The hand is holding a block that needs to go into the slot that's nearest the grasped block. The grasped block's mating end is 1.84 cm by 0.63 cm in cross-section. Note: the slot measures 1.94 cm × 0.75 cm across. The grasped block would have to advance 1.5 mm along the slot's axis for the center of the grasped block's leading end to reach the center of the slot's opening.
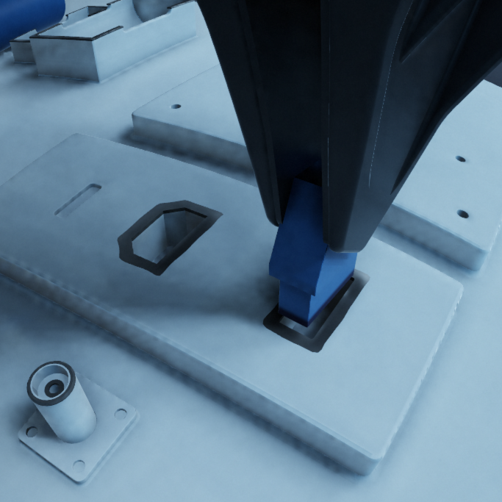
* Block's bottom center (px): [317, 292]
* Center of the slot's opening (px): [318, 298]
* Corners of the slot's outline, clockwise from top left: [323, 263], [355, 278], [312, 340], [277, 321]
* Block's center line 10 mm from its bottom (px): [322, 253]
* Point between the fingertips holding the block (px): [317, 238]
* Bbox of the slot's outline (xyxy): [277, 263, 355, 340]
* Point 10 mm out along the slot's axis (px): [326, 263]
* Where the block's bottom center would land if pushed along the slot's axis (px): [316, 297]
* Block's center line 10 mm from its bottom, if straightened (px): [325, 255]

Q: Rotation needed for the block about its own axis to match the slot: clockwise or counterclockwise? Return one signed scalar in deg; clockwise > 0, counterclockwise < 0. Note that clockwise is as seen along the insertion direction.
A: -3.4

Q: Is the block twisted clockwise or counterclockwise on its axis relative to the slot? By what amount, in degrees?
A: Clockwise, 3.4°

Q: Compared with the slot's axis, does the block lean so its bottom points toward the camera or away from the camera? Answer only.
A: Toward

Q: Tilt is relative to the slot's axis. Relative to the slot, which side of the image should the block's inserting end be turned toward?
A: Left

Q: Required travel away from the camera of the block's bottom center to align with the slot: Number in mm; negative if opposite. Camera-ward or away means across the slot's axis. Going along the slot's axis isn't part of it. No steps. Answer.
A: 0

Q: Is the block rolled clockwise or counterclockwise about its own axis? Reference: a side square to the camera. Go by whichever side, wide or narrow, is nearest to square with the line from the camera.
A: Clockwise
